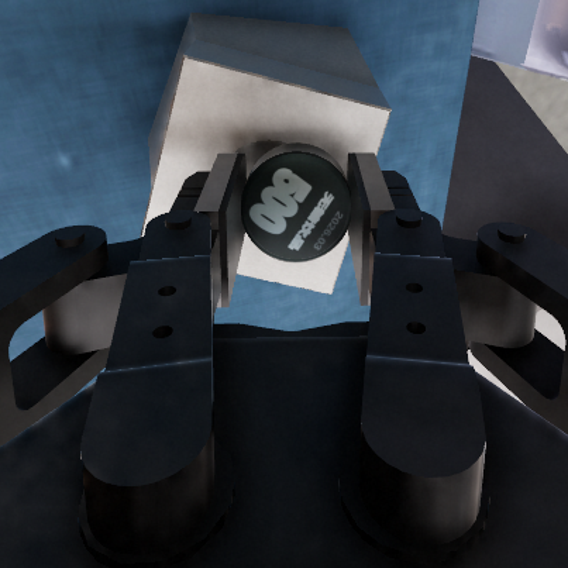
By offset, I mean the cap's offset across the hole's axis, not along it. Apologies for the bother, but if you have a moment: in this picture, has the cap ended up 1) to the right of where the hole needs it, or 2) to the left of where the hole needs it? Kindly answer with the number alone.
1
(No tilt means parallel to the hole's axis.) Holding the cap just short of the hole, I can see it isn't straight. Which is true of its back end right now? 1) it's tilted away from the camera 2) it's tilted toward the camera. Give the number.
2
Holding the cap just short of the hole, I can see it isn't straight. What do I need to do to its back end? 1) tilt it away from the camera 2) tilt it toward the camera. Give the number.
1
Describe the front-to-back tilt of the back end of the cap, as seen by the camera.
Leaning toward the camera
